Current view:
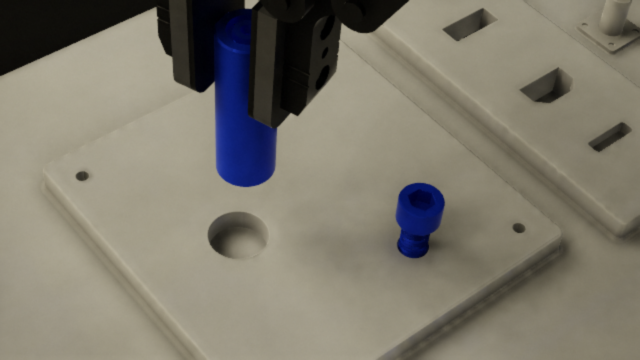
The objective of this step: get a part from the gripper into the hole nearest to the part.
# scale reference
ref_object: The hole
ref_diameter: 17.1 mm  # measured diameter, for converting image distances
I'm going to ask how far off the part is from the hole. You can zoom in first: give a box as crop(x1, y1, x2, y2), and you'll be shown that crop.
crop(70, 0, 400, 330)
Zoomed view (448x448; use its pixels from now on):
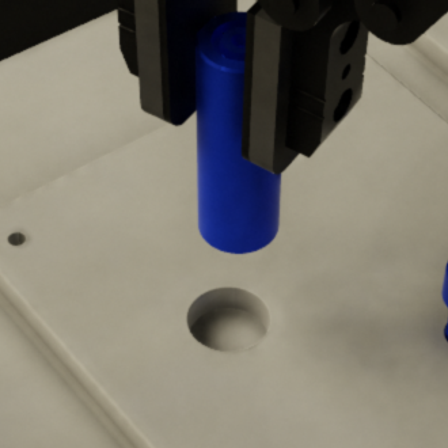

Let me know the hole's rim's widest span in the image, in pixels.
83 px

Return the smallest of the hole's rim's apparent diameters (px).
63 px

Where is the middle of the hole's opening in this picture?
(228, 318)

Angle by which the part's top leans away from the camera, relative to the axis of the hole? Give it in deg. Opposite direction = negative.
-1.2

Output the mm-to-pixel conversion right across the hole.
4.8

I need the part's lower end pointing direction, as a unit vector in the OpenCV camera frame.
[-0.05, 0.65, 0.76]

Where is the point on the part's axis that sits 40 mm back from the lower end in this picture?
(240, 78)

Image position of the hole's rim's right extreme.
(270, 319)

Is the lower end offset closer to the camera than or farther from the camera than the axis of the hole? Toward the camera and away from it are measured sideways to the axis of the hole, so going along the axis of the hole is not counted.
Farther

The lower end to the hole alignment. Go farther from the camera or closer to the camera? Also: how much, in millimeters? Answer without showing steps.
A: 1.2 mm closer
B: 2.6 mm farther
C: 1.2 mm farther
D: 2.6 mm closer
D

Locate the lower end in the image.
(238, 224)

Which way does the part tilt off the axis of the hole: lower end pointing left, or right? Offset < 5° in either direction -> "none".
none

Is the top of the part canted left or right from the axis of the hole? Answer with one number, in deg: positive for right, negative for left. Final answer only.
-0.7

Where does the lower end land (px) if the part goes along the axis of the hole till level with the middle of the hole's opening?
(235, 309)

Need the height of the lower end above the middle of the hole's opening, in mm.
26.2 mm
